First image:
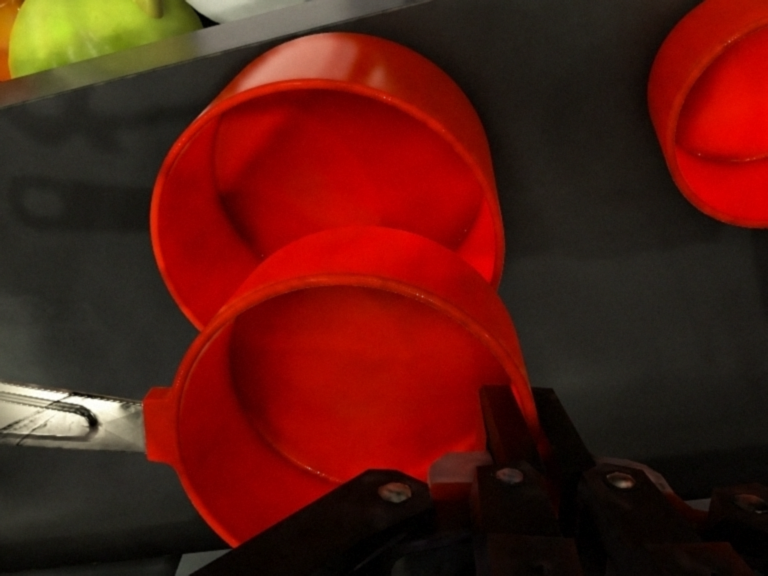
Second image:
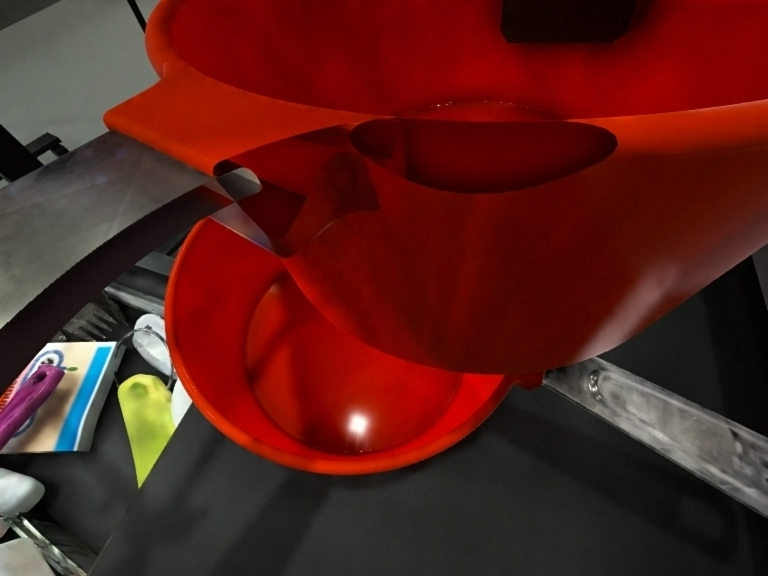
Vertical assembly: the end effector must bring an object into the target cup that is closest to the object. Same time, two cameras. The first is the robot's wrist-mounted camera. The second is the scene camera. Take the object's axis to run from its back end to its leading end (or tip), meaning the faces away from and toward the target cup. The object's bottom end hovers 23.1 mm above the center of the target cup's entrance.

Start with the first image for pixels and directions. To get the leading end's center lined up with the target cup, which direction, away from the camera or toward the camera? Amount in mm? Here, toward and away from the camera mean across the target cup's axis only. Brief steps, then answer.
The first image: leading end at (369, 366), target cup at (324, 253)
The second image: leading end at (464, 199), target cup at (356, 269)
Let g be the gap along the axis, d the offset away from the first image's camera, and s the offset to the right in the first image
s ≈ 16.4 mm
In the first image it looks 22.5 mm out along the axis: 0.53 g + 0.84 d - 0.06 s = 22.5
In the second image it looks 12.9 mm out along the axis: 0.54 g - 0.64 d + 0.55 s = 12.9
Solving: g = 23.1 mm, d = 13.4 mm
Final answer: 13.4 mm toward
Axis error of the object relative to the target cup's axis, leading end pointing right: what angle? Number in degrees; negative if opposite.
3
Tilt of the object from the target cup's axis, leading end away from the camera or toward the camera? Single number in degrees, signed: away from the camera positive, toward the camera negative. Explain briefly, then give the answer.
If it were straight, the object would be seen about 39° from end-on
It's seen about 29° from end-on
Its back end leans 39 - 29 = 10° toward the camera, so its leading end points away from the camera
Final answer: 10
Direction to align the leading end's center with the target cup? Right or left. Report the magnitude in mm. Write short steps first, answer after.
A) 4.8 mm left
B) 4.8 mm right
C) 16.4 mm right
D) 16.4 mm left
Leading end at (369, 366), target cup at (324, 253)
Gap along the axis ≈ 23.1 mm
Pushed straight in, it lands at (378, 310)
Its miss has a component of 64.6 px right
Scale that way ≈ 3.94 px/mm
Offset = 64.6 / 3.94 = 16.4 mm
Final answer: D
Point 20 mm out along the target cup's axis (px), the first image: (311, 298)
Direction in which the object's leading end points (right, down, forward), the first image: [0.09, -0.38, 0.92]
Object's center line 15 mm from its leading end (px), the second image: (474, 122)
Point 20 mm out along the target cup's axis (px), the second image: (354, 214)
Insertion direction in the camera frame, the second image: [-0.06, 0.49, 0.87]
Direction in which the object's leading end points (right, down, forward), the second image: [0.10, 0.57, 0.82]
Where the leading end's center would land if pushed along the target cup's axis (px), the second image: (439, 265)
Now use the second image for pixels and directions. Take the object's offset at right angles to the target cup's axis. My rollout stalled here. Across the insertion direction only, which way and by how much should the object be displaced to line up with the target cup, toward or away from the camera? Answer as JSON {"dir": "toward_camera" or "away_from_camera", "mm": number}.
{"dir": "toward_camera", "mm": 5.6}
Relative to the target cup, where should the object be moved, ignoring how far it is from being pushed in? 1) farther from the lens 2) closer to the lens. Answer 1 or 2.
2
